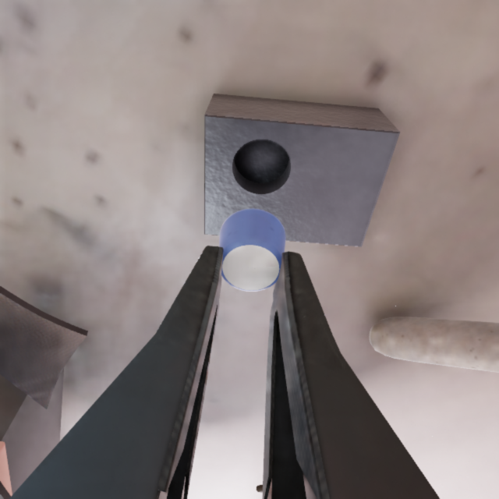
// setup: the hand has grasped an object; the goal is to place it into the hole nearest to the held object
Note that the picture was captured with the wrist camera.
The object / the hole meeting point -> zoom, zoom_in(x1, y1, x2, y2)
zoom_in(120, 60, 350, 290)
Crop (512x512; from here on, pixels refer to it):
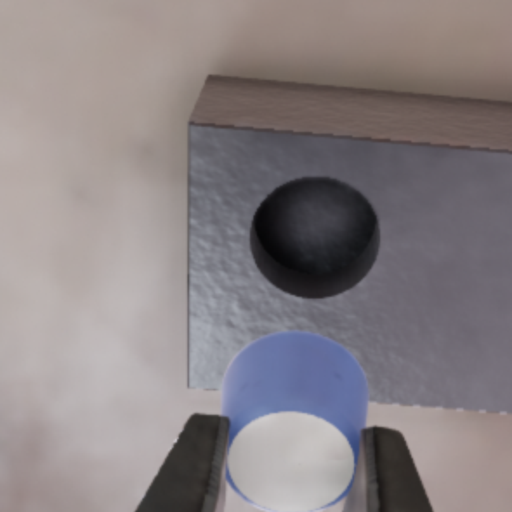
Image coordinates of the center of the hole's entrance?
(314, 240)
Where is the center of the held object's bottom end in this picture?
(295, 394)
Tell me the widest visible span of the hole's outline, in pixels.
130 px
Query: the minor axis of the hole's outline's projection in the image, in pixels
121 px
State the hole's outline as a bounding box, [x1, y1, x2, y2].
[250, 176, 380, 298]
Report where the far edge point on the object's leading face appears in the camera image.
(294, 453)
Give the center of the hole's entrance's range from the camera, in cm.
13.1 cm
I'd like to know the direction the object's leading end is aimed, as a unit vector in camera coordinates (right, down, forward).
[0.04, -0.56, 0.83]
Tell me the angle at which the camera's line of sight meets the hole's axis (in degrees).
24°
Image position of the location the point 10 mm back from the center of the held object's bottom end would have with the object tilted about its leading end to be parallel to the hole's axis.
(293, 440)
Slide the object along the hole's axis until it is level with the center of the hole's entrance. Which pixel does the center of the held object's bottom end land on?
(299, 283)
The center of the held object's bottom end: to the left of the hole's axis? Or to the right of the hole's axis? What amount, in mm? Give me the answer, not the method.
left, 2.4 mm
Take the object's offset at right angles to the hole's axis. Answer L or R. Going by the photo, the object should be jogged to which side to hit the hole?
R
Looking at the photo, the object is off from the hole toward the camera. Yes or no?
No
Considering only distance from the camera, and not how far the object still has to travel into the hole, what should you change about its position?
Move it closer to the camera
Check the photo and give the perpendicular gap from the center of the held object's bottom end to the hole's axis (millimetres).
8.1 mm
